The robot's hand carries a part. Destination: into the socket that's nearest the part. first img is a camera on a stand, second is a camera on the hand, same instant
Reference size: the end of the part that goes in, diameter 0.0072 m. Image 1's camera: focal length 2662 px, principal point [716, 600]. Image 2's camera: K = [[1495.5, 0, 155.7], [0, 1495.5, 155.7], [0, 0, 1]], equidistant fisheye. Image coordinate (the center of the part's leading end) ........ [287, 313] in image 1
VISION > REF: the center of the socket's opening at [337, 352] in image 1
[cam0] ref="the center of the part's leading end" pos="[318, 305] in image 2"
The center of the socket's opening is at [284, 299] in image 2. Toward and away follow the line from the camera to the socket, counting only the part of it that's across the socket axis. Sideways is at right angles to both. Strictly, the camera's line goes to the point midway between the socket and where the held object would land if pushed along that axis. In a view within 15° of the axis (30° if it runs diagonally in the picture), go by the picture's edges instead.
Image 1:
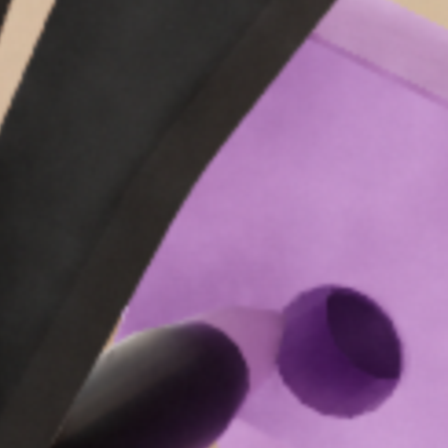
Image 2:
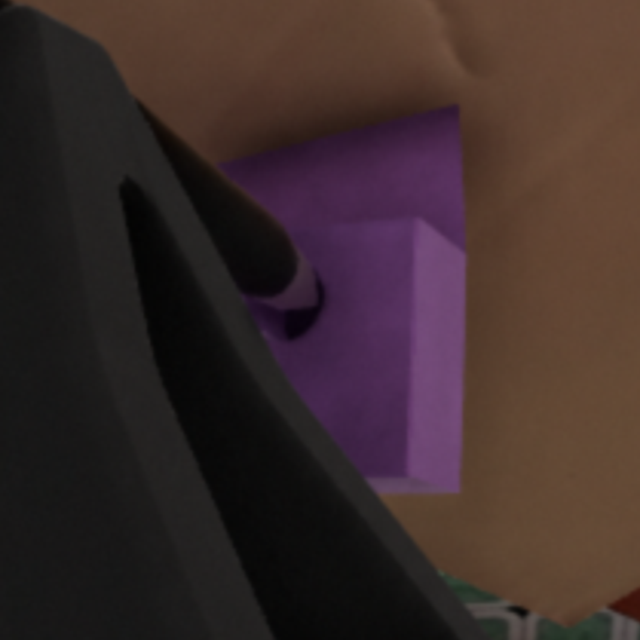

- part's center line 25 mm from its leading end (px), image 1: [134, 416]
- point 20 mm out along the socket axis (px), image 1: [234, 422]
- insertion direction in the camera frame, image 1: [0.23, -0.34, 0.91]
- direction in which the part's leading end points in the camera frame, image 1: [0.28, -0.39, 0.88]
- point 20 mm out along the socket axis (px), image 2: [207, 258]
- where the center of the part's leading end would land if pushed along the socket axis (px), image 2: [318, 305]
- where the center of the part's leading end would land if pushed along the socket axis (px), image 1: [288, 312]
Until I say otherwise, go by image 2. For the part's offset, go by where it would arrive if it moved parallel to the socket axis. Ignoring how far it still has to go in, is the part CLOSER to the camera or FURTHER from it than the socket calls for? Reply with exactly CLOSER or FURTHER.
CLOSER
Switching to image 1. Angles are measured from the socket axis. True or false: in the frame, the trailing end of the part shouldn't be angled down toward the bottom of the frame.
True
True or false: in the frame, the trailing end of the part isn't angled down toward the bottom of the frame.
False
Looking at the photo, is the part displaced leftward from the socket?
Yes
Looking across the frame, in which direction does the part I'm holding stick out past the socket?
To the left.
